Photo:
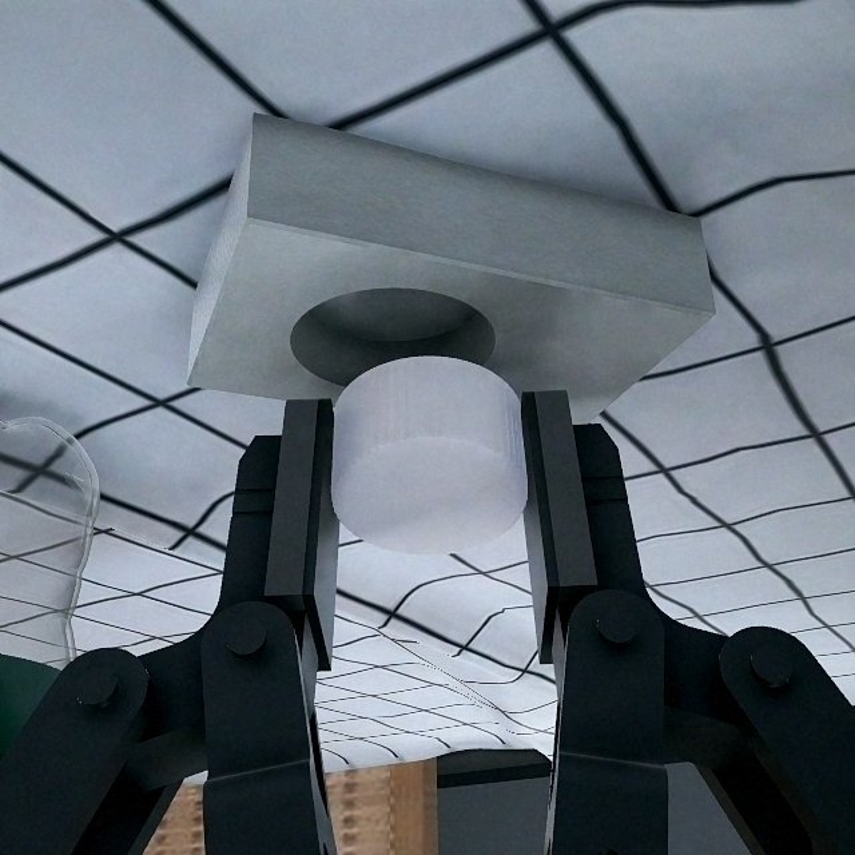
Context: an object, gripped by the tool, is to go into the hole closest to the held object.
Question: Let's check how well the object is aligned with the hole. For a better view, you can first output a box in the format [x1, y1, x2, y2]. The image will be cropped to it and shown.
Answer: [220, 210, 680, 670]
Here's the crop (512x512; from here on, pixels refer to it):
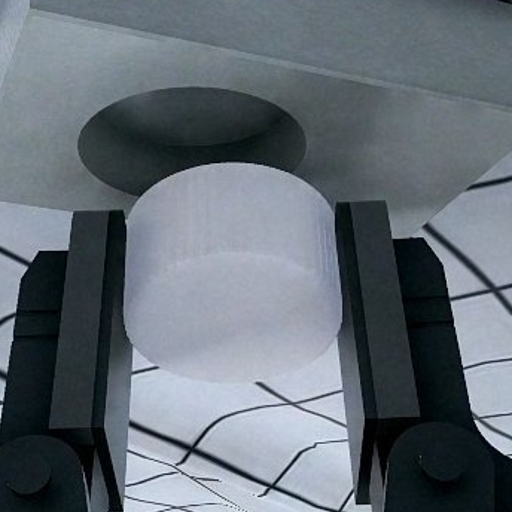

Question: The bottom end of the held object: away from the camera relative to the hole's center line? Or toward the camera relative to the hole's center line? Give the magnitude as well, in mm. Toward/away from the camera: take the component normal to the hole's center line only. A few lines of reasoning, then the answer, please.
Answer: Leading end at x=231, y=235, hole at x=192, y=150
Gap along the axis ≈ 7.3 mm
Pushed straight in, it lands at x=229, y=192
Its miss has a component of 42.5 px away from the camera
Scale that way ≈ 3.34 px/mm
Offset = 42.5 / 3.34 = 12.7 mm
Answer: away, 12.7 mm

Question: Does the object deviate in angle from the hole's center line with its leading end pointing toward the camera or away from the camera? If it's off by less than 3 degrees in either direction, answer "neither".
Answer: away

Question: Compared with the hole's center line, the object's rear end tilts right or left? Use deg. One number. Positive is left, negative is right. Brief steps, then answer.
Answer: Leading end at x=231, y=235
10 mm back along its center line: x=232, y=288
If it were straight, that would be at x=232, y=297
The difference has a component of 0.6 px left
At about 6.95 px/mm, that's 0.6 / 6.95 = 0.1 mm
Its rear end leans asin(0.1 / 10) = 1° that way, so its leading end points right
Answer: 1
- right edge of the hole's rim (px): x=306, y=148
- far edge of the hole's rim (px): x=194, y=203
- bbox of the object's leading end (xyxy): [125, 161, 336, 299]
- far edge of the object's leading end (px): x=230, y=299
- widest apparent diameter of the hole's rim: 229 px
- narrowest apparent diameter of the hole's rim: 116 px
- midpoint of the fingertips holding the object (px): x=231, y=278
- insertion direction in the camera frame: [-0.02, -0.90, 0.44]
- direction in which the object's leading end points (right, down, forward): [-0.02, -0.76, 0.65]
